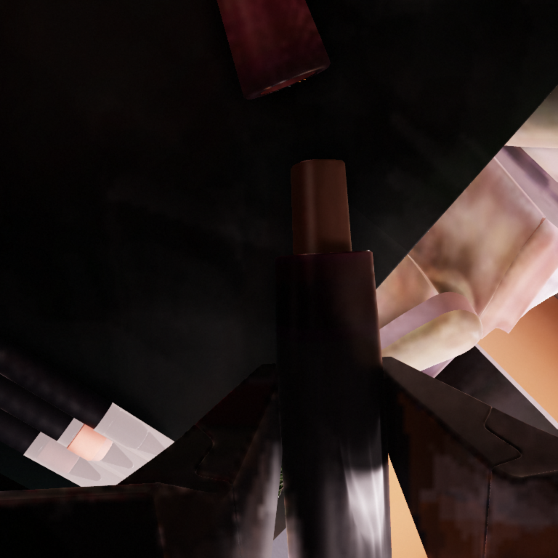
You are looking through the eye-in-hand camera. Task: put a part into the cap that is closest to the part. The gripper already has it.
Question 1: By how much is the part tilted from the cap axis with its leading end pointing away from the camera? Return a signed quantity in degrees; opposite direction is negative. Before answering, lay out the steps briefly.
If it were straight, the part would be seen about 95° from end-on
It's seen about 79° from end-on
Its back end leans 95 - 79 = 16° nearer to the camera, so its leading end points further from the camera
Answer: 16
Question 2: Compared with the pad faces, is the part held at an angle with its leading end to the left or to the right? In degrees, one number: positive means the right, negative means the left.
0
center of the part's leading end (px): (317, 164)
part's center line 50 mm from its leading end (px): (331, 394)
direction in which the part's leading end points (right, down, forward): [-0.06, -1.00, -0.04]
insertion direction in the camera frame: [-0.35, -0.89, -0.29]
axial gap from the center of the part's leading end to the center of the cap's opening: 17.5 mm
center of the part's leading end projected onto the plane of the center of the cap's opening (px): (289, 81)
